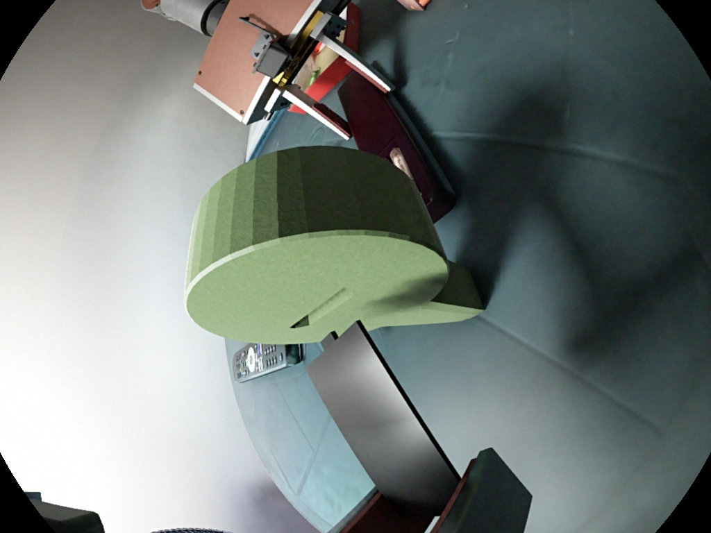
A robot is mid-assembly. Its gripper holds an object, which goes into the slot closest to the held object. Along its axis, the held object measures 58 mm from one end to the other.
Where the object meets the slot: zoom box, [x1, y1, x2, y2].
[190, 143, 580, 533]
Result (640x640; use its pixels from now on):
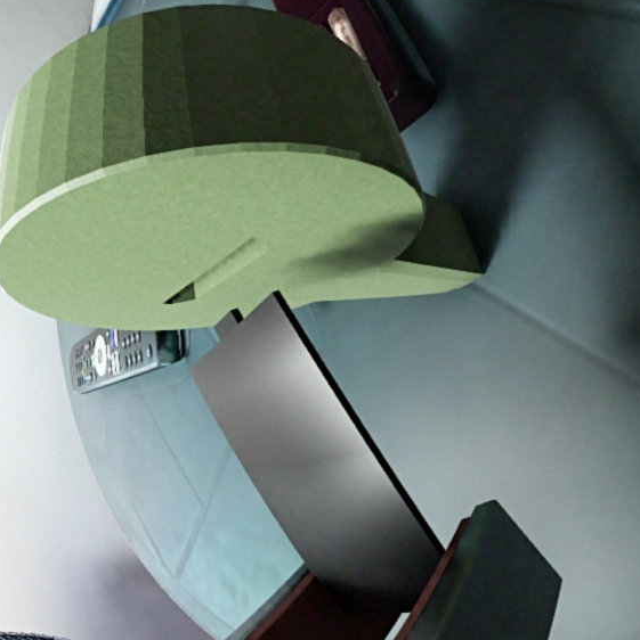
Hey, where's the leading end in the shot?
(225, 317)
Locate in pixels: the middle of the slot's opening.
(214, 276)
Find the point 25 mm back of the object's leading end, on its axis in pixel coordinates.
(304, 451)
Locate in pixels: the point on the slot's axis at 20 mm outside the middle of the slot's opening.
(234, 394)
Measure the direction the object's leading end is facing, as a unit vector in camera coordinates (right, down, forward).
[-0.50, -0.77, 0.39]
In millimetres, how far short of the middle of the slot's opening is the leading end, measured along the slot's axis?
7 mm
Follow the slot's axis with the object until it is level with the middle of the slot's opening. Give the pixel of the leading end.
(218, 275)
